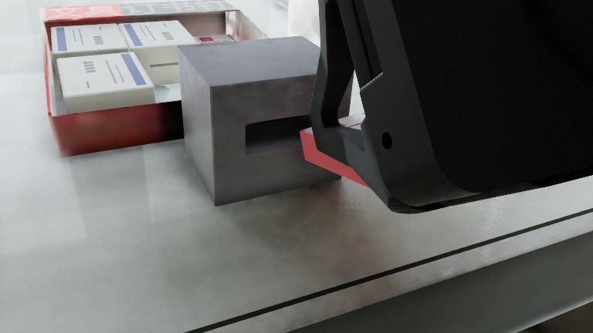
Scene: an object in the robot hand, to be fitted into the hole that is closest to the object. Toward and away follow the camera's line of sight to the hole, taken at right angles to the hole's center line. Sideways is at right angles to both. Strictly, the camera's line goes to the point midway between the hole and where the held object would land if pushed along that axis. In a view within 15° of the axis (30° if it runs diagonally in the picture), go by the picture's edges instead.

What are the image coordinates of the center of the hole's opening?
[283, 133]
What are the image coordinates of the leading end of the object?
[335, 135]
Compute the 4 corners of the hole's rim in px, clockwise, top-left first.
[245, 124], [319, 112], [317, 142], [245, 155]
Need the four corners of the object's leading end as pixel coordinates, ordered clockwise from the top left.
[299, 130], [364, 111], [368, 139], [304, 159]
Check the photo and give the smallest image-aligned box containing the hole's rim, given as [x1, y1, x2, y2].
[245, 112, 319, 155]
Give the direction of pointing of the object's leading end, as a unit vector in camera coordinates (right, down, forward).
[-0.41, -0.20, 0.89]
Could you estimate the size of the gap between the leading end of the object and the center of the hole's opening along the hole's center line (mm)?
5 mm
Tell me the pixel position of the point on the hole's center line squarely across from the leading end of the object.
[288, 139]
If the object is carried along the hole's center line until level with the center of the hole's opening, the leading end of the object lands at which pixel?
[328, 129]
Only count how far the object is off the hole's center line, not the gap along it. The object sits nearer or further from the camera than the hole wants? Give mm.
Further, 15 mm.
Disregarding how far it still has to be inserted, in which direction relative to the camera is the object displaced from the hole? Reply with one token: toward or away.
away
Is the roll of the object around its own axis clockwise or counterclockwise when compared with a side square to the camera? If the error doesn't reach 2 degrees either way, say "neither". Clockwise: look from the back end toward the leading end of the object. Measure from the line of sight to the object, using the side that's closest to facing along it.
counterclockwise
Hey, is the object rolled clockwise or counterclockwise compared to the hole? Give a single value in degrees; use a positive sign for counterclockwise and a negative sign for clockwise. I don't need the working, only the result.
7
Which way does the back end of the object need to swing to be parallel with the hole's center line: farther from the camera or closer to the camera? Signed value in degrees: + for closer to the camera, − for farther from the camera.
-14
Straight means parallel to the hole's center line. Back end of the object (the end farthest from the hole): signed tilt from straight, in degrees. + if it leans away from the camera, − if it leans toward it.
-14°
